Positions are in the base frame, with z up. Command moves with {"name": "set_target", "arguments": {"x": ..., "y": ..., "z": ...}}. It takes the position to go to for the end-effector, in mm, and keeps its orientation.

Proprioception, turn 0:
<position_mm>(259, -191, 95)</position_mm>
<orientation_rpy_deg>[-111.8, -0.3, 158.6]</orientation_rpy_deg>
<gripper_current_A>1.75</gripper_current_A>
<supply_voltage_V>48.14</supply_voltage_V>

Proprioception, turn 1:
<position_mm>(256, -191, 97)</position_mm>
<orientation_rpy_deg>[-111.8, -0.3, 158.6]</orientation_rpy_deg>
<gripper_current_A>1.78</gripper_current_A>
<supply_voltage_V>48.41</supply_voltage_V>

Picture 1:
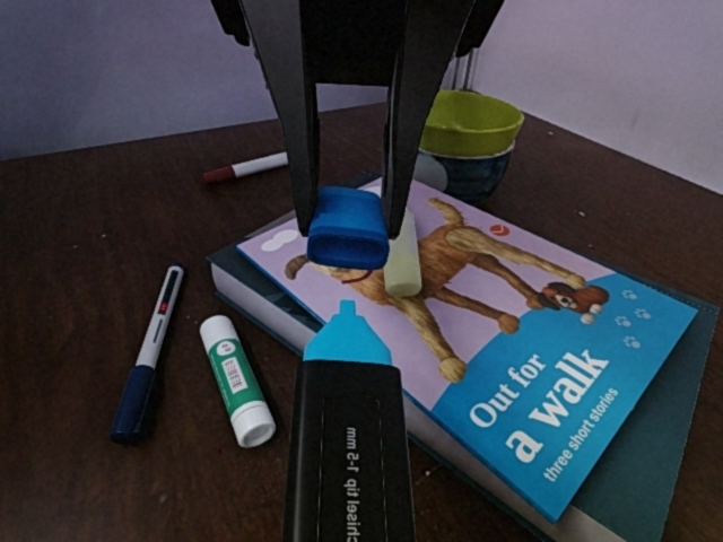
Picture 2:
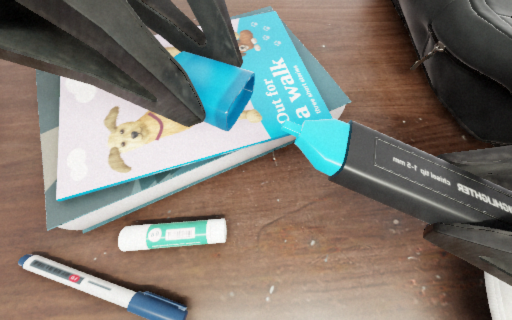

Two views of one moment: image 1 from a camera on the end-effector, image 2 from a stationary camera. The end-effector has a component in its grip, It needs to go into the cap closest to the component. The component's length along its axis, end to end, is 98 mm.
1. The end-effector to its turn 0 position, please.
{"name": "set_target", "arguments": {"x": 259, "y": -191, "z": 95}}
